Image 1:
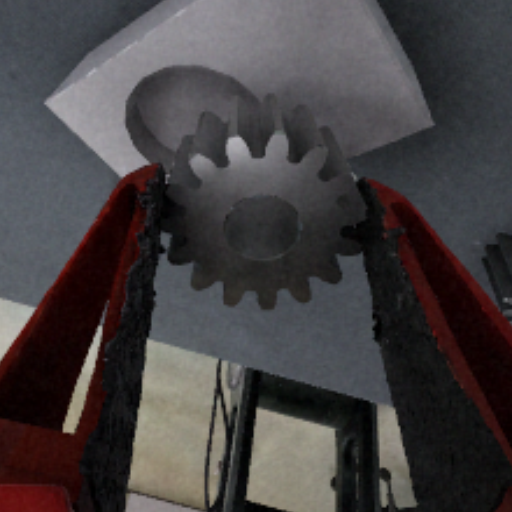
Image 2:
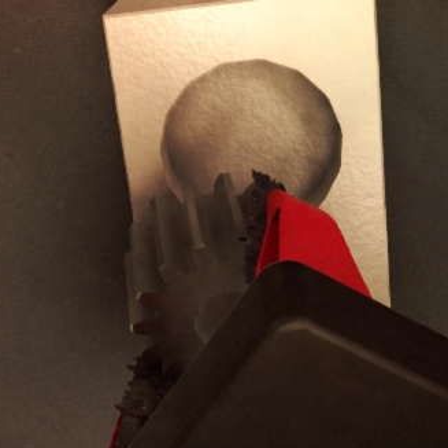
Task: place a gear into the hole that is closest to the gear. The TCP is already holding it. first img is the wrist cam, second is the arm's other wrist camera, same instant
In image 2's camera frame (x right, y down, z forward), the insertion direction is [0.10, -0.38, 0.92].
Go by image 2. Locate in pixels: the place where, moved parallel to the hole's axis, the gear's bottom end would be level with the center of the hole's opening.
[218, 222]

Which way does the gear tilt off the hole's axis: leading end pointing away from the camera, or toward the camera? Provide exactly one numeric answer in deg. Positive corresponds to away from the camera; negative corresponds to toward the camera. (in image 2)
-13

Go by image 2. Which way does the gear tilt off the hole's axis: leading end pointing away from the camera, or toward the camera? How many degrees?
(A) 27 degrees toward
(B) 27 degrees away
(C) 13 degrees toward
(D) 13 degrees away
C

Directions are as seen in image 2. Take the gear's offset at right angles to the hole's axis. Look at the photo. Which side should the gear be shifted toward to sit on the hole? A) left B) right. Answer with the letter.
B

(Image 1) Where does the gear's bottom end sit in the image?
[258, 171]

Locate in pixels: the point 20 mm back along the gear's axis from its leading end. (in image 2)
[227, 304]

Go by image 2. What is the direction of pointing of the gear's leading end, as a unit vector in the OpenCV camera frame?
[-0.09, -0.59, 0.80]

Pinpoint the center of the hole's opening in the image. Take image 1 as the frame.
[196, 130]

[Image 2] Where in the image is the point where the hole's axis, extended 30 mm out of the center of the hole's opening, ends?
[248, 191]

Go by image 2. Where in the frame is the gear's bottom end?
[215, 249]

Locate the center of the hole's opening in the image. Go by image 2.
[250, 150]

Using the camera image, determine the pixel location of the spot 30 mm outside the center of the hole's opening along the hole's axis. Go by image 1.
[169, 205]

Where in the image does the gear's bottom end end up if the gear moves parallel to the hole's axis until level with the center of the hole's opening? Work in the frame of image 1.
[264, 129]

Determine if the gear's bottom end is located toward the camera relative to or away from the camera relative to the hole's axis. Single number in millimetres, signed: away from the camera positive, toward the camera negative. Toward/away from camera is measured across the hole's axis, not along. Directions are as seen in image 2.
19

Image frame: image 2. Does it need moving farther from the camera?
No.

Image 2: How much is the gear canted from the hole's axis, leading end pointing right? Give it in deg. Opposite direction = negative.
-11

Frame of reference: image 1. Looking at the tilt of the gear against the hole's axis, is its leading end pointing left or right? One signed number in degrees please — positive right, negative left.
-4

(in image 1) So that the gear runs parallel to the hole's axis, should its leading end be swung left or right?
Right
